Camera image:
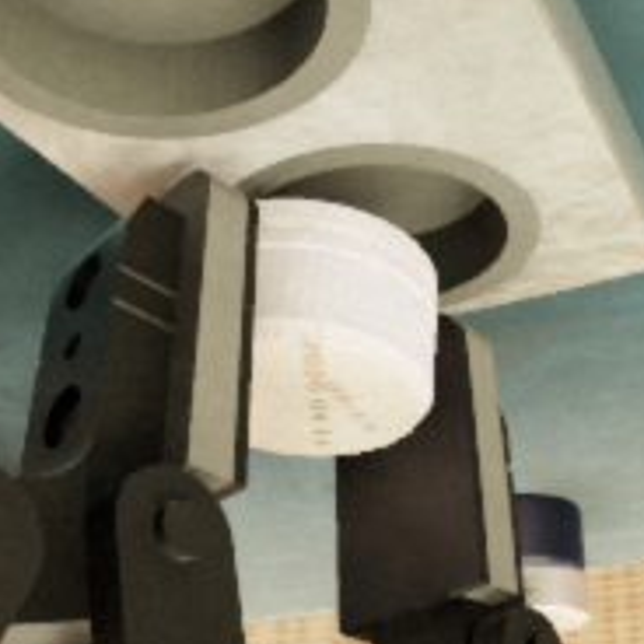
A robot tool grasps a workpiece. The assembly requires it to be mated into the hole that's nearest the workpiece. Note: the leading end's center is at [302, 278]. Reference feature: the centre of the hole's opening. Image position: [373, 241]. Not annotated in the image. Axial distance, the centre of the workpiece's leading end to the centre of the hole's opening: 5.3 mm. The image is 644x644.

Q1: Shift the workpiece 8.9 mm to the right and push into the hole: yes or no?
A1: No. Tilt the workpiece's rear end 5 deg to the right and 4 deg further from the camera, pivoting on its leading end. Then make that move, and guide it straight in.
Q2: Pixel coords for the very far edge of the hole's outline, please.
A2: [371, 304]
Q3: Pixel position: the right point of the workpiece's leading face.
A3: [436, 286]
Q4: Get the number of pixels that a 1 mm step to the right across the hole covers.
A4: 8.0
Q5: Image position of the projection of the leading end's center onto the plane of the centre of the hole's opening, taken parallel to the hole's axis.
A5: [303, 241]
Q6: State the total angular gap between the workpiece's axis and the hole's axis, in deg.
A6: 6 deg
